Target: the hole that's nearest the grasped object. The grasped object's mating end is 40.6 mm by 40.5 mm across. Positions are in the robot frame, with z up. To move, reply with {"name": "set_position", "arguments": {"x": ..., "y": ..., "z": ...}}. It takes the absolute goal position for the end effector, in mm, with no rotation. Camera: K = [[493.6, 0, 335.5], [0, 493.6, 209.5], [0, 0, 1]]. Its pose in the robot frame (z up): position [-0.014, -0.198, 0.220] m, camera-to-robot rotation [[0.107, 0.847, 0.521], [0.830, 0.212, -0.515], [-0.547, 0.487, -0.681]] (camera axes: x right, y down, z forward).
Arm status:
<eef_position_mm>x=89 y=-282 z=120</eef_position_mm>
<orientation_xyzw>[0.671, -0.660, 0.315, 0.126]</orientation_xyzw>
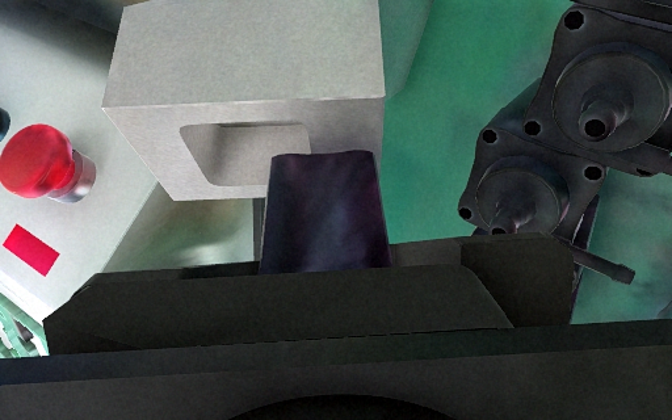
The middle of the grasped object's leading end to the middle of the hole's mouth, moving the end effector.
{"name": "set_position", "arguments": {"x": 77, "y": -304, "z": 134}}
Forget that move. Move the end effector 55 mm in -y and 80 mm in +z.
{"name": "set_position", "arguments": {"x": 89, "y": -337, "z": 200}}
